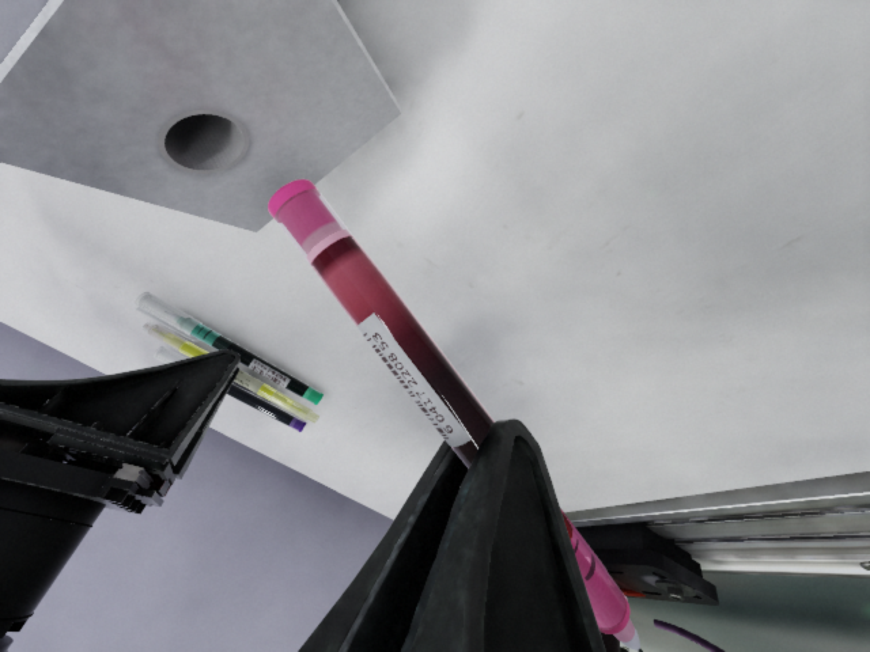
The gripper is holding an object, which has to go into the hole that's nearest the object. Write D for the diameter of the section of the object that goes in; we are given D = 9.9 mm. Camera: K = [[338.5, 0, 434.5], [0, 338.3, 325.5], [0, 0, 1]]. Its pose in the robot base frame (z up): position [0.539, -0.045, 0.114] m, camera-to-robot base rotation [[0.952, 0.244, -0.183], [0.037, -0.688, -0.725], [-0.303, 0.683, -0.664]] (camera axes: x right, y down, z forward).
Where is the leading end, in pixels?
(289, 195)

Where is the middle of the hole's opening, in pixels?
(207, 144)

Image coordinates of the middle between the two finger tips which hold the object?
(521, 465)

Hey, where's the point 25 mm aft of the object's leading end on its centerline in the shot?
(371, 302)

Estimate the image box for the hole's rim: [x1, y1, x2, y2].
[164, 114, 244, 170]

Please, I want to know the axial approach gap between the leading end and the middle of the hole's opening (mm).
11.1

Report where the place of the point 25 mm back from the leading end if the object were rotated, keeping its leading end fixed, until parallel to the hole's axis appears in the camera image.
(355, 309)

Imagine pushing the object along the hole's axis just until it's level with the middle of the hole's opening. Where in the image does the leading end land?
(261, 146)

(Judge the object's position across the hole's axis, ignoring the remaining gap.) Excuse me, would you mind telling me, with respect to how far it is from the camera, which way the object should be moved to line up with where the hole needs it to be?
Nearer the camera

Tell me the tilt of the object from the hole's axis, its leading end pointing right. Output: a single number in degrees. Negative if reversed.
-8.4

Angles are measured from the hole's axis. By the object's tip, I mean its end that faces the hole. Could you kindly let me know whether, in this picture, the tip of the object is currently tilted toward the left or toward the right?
The tip is tilted toward the left.

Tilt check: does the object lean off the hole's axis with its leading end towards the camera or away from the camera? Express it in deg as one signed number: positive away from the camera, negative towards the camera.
-8.4

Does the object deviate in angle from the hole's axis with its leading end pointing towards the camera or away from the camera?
towards

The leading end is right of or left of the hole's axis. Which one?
right

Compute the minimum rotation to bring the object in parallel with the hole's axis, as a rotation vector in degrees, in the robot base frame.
[-8, -9, 2]

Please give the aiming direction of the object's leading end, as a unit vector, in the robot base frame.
[-0.74, 0.60, -0.29]

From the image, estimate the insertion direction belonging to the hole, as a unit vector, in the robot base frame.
[-0.71, 0.52, -0.48]
